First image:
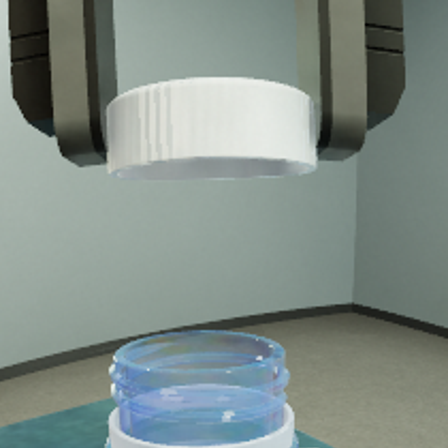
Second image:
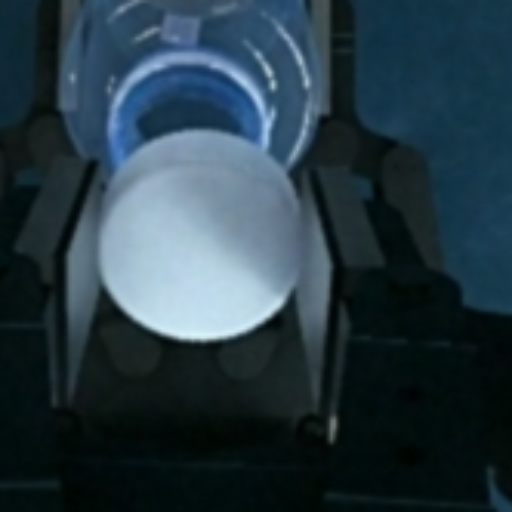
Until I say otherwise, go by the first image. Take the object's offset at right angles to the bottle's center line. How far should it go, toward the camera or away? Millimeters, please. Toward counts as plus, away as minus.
+3 mm
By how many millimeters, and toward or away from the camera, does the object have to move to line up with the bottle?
3 mm toward the camera.
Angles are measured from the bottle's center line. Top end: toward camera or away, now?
away
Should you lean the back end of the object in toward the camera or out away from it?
toward
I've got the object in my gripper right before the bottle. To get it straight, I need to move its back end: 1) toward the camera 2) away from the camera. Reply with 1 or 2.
1
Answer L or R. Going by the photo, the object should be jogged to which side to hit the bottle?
L
